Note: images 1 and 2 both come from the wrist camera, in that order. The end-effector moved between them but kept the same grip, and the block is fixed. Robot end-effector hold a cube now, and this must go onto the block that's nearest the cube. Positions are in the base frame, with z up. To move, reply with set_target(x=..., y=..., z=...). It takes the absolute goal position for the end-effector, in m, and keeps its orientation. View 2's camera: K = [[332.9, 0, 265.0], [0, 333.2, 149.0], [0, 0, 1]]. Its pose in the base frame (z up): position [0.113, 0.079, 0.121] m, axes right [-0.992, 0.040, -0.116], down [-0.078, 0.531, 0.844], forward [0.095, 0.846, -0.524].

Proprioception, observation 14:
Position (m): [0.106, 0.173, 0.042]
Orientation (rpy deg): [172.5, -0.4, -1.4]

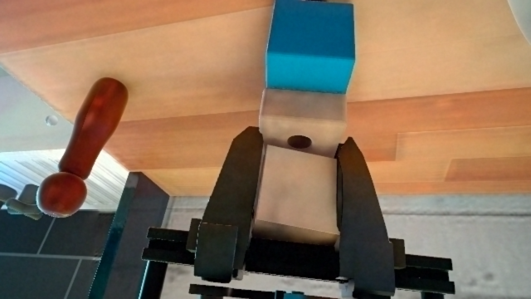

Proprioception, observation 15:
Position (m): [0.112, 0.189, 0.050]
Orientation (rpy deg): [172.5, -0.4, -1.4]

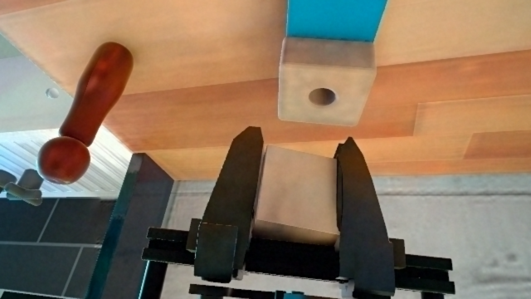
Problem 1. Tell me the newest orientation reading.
[172.5, -0.4, -1.4]
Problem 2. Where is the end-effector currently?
[0.112, 0.189, 0.050]
